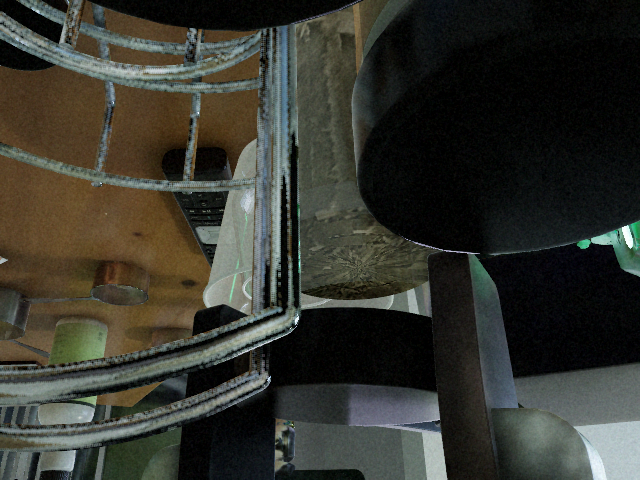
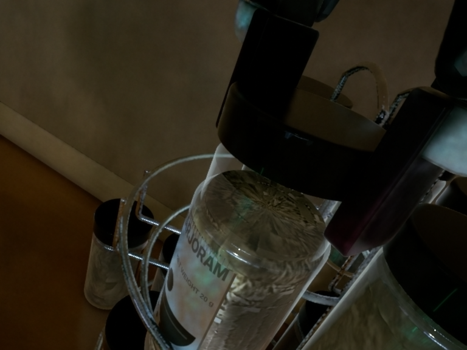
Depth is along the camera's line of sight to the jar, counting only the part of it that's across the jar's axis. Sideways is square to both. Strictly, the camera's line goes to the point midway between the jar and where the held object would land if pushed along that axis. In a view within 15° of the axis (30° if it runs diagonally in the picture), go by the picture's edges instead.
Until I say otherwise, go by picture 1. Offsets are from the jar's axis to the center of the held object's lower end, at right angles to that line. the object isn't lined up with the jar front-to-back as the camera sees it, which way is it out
forward, toward the camera
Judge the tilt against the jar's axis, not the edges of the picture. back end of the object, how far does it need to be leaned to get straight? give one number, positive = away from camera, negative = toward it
-2°
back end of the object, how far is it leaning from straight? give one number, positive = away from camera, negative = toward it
+2°
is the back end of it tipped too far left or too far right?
left
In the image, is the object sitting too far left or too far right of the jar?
Left
